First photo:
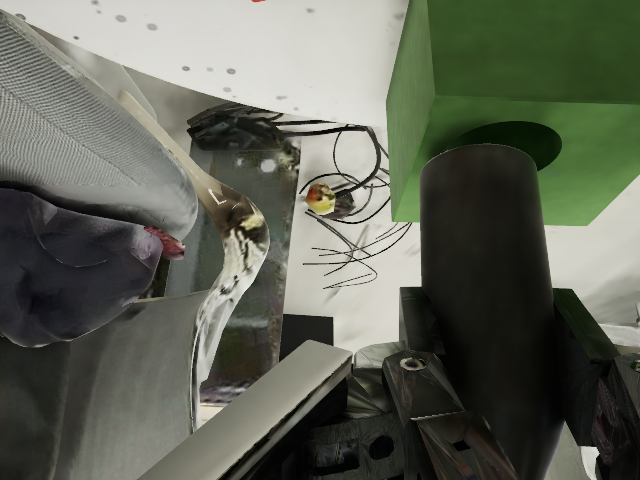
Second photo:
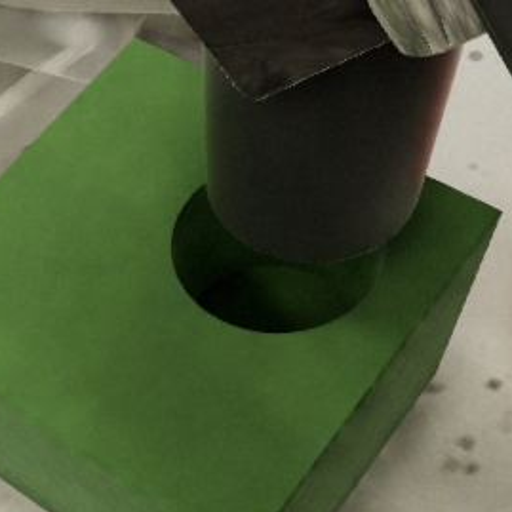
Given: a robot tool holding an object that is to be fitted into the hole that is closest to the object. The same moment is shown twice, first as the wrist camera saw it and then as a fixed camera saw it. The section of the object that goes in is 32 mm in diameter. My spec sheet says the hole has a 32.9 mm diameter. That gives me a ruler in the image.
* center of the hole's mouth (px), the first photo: (500, 154)
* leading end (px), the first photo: (476, 172)
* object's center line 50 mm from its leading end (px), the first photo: (489, 350)
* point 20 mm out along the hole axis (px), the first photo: (508, 218)
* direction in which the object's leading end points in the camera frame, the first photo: [0.03, -0.91, 0.40]
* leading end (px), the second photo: (311, 182)
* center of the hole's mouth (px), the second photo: (276, 242)
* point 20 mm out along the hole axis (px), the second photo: (283, 150)
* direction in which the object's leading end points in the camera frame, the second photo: [0.08, 0.44, 0.90]
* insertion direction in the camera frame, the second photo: [0.10, 0.41, 0.91]
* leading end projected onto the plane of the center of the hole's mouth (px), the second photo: (307, 210)
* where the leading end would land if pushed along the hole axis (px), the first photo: (474, 152)
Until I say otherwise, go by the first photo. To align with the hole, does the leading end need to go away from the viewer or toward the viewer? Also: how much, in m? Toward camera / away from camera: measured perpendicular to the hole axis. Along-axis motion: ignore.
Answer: away, 0.0032 m
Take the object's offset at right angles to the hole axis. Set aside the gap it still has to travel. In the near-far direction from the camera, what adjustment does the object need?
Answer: Move it farther from the camera.
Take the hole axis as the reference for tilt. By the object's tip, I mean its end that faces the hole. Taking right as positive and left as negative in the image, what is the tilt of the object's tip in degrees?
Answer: 2°
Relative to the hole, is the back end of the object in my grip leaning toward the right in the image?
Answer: No
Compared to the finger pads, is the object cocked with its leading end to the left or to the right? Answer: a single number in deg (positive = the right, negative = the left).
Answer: 0
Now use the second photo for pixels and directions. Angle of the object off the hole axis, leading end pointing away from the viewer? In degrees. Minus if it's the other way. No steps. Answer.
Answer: -2
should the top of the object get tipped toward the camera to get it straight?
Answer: yes
